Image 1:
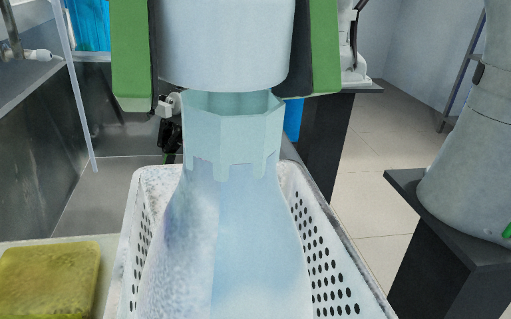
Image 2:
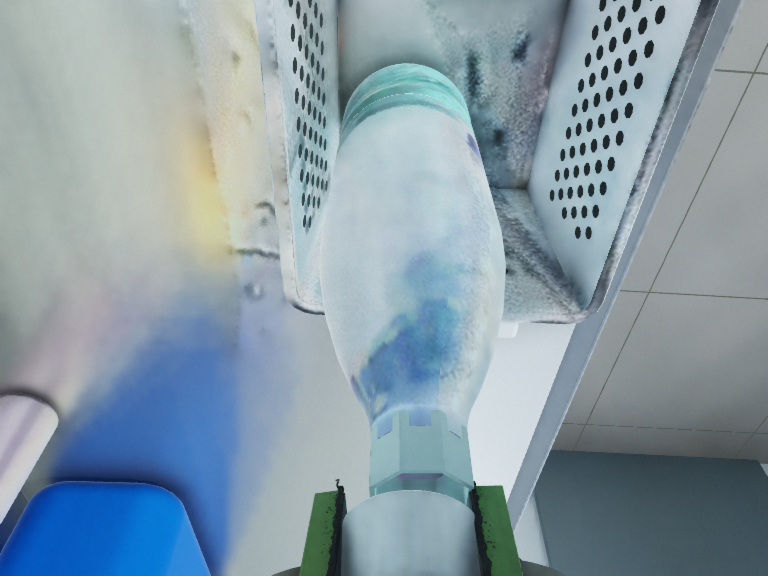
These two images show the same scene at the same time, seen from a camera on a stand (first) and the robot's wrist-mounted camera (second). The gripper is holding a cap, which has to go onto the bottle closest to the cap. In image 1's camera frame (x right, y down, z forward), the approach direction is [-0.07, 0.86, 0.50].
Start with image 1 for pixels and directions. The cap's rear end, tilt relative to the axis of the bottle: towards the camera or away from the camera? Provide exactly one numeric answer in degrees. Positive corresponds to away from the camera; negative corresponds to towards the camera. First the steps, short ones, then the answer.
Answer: If it were straight, the cap would be seen about 74° from end-on
It's seen about 74° from end-on
Its rear end leans 74 - 74 = 0°
Answer: 0

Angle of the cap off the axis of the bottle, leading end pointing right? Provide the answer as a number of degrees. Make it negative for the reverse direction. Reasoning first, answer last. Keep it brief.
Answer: Leading end at (221, 72)
10 mm back along its center line: (222, 32)
If it were straight, that would be at (221, 32)
The difference has a component of 0.4 px right
At about 4.08 px/mm, that's 0.4 / 4.08 = 0.1 mm
Its rear end leans asin(0.1 / 10) = 1° that way, so its leading end points left
Answer: -1

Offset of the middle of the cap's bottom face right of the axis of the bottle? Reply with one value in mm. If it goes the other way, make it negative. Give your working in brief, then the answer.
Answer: Leading end at (221, 72), bottle at (232, 97)
Gap along the axis ≈ 6.8 mm
Pushed straight on, it lands at (220, 97)
Its miss has a component of 11.3 px left
Scale that way ≈ 3.66 px/mm
Offset = 11.3 / 3.66 = 3.1 mm
Answer: -3.1
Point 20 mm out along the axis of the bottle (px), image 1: (234, 19)
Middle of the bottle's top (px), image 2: (421, 499)
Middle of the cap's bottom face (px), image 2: (409, 523)
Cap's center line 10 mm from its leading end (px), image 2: (411, 563)
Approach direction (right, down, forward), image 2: [0.01, -0.63, 0.78]
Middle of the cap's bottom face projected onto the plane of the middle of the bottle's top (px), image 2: (409, 498)
